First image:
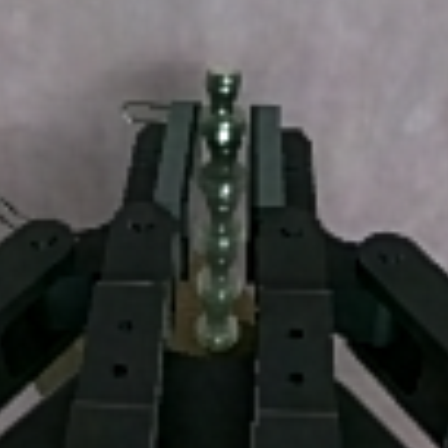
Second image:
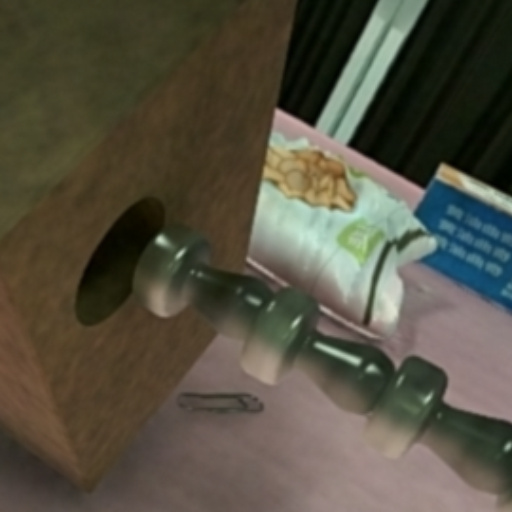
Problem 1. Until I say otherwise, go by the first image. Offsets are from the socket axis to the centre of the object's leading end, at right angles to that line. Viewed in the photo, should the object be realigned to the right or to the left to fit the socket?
Right
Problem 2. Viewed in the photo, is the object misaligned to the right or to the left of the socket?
Left
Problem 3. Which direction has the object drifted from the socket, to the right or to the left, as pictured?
It has drifted to the left.
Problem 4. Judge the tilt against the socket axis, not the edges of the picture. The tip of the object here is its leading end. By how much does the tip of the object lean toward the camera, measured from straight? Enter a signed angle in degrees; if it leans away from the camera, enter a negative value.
-3.6°
